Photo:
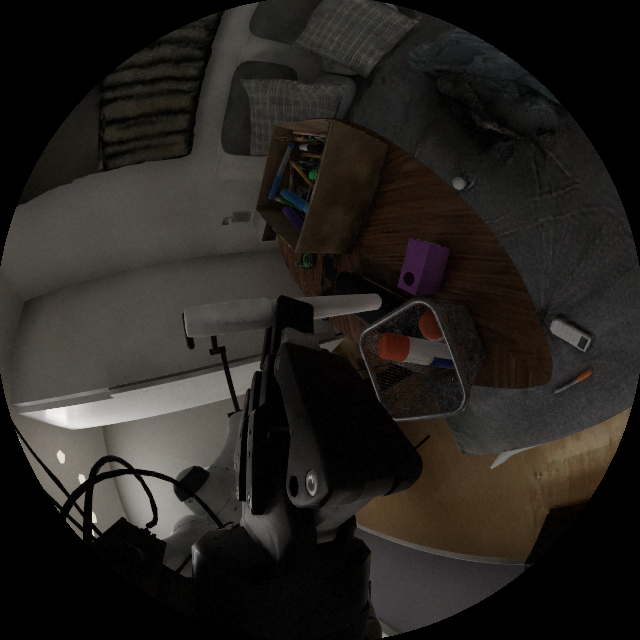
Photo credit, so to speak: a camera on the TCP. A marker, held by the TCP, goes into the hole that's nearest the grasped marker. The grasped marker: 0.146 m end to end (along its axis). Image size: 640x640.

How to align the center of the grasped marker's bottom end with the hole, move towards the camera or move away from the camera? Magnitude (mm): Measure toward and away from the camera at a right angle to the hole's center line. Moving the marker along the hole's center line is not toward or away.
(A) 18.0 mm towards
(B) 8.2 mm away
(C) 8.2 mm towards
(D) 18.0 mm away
B
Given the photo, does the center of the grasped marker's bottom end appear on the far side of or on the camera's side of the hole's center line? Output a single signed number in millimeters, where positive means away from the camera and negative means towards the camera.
-8.2
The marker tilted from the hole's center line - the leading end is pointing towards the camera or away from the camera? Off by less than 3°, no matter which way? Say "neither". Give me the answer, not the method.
Away
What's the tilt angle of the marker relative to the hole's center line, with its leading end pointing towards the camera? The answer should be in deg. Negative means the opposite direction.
-5
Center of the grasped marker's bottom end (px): (375, 301)
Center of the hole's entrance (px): (408, 278)
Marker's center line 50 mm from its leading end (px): (332, 305)
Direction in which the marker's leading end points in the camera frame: [0.78, -0.12, 0.61]
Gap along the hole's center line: 65.5 mm
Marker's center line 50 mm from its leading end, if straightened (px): (328, 308)
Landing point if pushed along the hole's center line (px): (416, 296)
